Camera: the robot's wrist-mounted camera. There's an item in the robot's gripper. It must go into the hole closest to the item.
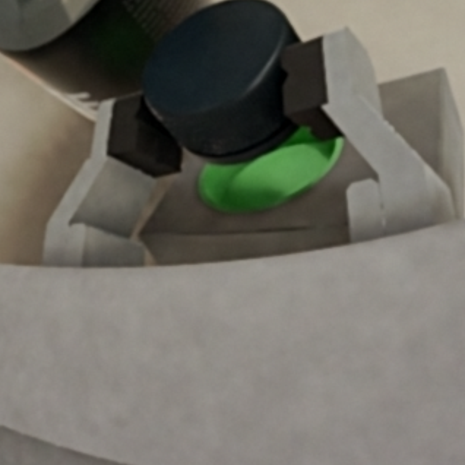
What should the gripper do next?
Tilt the item's rear end 7° to the right and 16° away from the viewer, pivoting on its leading end. Shift the item 1.7 mm to the left and 18.6 mm away from the viewer. Then guide it straight in.
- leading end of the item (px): (246, 100)
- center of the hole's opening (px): (268, 159)
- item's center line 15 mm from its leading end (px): (218, 61)
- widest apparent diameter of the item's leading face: 156 px
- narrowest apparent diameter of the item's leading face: 102 px
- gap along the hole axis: 30.0 mm
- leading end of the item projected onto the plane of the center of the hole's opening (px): (290, 187)
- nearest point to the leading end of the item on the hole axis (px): (227, 78)
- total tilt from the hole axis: 17°
